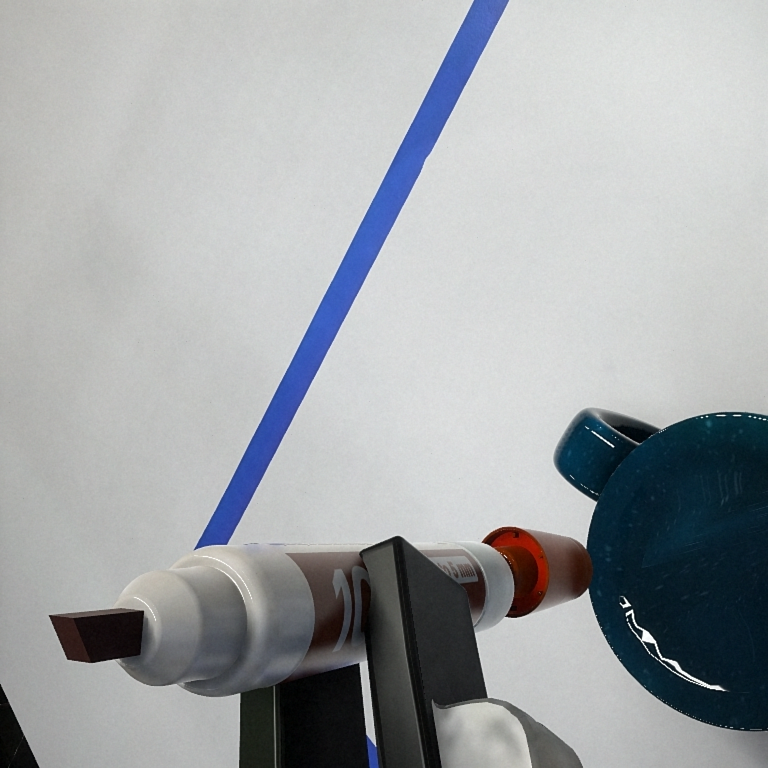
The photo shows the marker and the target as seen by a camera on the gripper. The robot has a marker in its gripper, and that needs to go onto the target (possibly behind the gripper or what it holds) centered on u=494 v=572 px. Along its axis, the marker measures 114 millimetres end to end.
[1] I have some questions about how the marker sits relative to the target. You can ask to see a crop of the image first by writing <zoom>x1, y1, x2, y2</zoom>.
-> <zoom>410, 520, 570, 680</zoom>
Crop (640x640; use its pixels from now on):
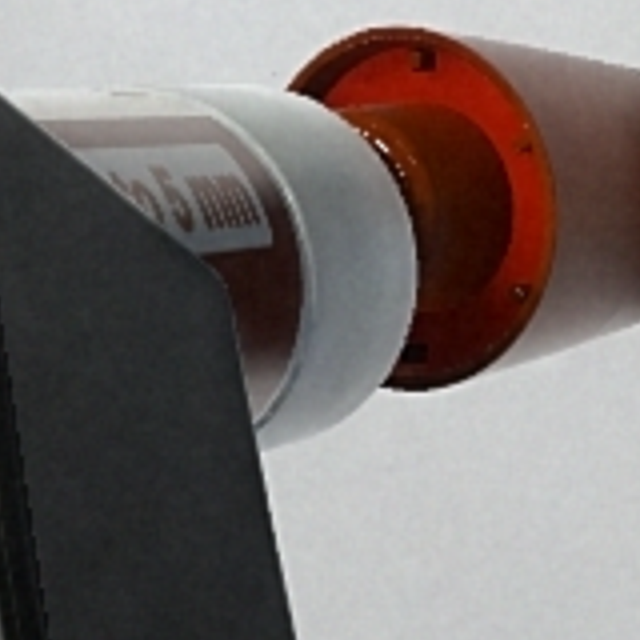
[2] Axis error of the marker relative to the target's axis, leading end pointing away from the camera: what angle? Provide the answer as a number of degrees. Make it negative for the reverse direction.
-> 17
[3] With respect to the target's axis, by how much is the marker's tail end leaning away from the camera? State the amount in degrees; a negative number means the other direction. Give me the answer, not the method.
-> -17
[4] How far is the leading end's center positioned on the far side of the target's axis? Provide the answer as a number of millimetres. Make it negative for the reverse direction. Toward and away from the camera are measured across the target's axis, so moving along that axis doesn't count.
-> 3
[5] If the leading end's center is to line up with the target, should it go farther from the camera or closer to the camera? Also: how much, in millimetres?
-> 3 mm closer
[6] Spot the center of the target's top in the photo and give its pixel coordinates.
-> (338, 211)
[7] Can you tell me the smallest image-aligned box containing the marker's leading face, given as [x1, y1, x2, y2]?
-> [84, 84, 419, 447]
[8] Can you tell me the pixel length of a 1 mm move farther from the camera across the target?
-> 16.0
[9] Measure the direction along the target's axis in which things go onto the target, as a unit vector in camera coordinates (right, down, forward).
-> [0.66, 0.12, 0.74]
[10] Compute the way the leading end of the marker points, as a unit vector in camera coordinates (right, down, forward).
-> [0.42, 0.15, 0.89]
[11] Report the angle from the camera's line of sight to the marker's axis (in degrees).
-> 20
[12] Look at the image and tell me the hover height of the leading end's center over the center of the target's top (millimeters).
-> 4
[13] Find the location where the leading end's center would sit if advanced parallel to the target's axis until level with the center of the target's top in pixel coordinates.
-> (293, 261)
